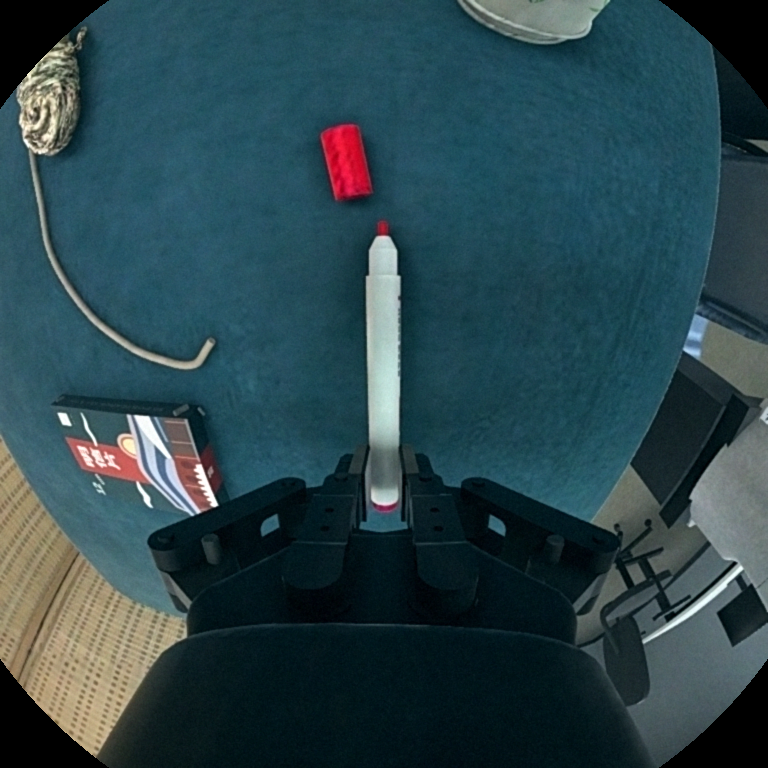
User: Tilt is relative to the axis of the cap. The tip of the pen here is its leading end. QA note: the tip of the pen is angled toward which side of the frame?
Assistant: Right
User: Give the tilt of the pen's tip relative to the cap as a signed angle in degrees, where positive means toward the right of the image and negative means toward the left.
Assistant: +11°
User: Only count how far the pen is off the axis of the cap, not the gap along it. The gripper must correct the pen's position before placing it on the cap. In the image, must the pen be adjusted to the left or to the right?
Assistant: To the left
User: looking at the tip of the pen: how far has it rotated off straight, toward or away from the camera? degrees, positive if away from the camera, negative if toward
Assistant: +15°
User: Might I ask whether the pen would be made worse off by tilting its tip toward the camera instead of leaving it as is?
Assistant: No
